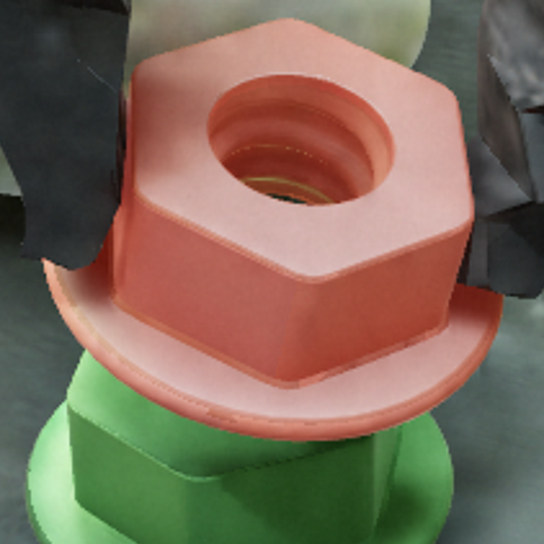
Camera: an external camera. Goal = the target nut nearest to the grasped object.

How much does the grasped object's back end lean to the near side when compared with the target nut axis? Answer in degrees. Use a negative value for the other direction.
10
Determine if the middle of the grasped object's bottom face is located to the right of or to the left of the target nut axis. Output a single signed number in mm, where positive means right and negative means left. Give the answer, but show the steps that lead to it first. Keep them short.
Lower end at (272, 267), target nut at (233, 360)
Gap along the axis ≈ 9.3 mm
Pushed straight on, it lands at (274, 364)
Its miss has a component of 40.4 px right
Scale that way ≈ 12.99 px/mm
Offset = 40.4 / 12.99 = 3.1 mm
Final answer: 3.1
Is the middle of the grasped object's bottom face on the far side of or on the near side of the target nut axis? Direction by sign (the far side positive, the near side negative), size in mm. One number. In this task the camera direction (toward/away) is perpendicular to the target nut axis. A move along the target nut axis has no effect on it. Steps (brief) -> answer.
Lower end at (272, 267), target nut at (233, 360)
Gap along the axis ≈ 9.3 mm
Pushed straight on, it lands at (274, 364)
Its miss has a component of 4.7 px to the near side
Scale that way ≈ 8.23 px/mm
Offset = 4.7 / 8.23 = 0.6 mm
Final answer: -0.6
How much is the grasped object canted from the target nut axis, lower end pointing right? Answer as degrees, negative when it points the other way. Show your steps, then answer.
Lower end at (272, 267)
10 mm back along its center line: (294, 170)
If it were straight, that would be at (269, 155)
The difference has a component of 23.7 px right
At about 14.06 px/mm, that's 23.7 / 14.06 = 1.7 mm
Its back end leans asin(1.7 / 10) = 10° that way, so its lower end points left
Final answer: -10
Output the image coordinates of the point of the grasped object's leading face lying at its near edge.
(272, 447)
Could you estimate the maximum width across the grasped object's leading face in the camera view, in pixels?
464 px
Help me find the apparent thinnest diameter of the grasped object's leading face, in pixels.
330 px
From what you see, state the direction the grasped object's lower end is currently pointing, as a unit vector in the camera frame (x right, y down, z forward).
[-0.13, 0.67, 0.73]
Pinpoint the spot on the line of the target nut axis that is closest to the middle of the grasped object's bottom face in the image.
(230, 264)
